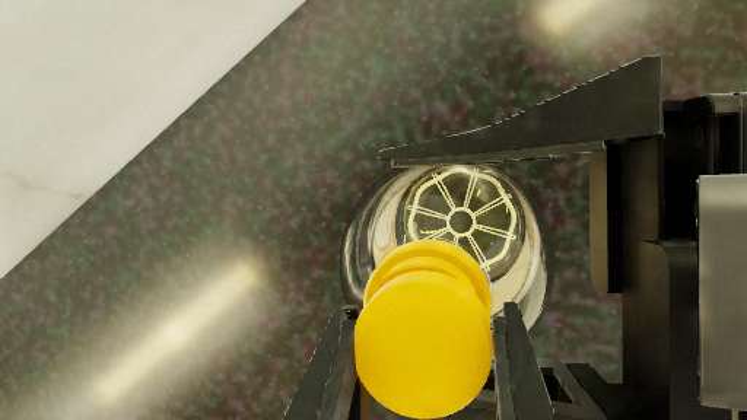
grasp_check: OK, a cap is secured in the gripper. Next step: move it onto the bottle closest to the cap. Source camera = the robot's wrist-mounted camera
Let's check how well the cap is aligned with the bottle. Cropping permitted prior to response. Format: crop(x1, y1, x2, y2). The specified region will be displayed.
crop(300, 200, 520, 420)
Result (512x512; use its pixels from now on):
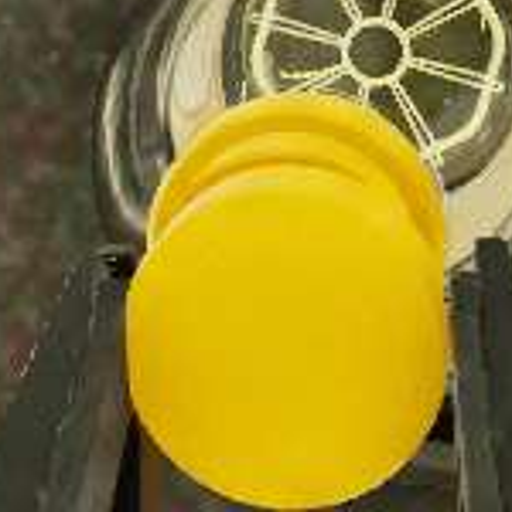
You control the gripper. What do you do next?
Shift the cap 2 mm to the left and 3 mm toward the viewer. Then slide it straight on.
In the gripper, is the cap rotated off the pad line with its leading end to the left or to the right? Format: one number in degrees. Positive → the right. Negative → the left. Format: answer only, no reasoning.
0.1
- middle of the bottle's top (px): (282, 277)
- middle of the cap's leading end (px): (292, 315)
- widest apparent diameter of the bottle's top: 261 px
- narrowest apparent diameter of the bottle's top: 249 px
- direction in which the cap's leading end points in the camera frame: [0.18, -0.04, 0.98]
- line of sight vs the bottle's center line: 14.8°
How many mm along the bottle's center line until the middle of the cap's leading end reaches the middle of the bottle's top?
Can't tell exactly when looking along the axis: about 0 to 5 mm. A look from the side would settle it.
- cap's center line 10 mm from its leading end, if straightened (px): (282, 345)
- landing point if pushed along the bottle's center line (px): (294, 311)
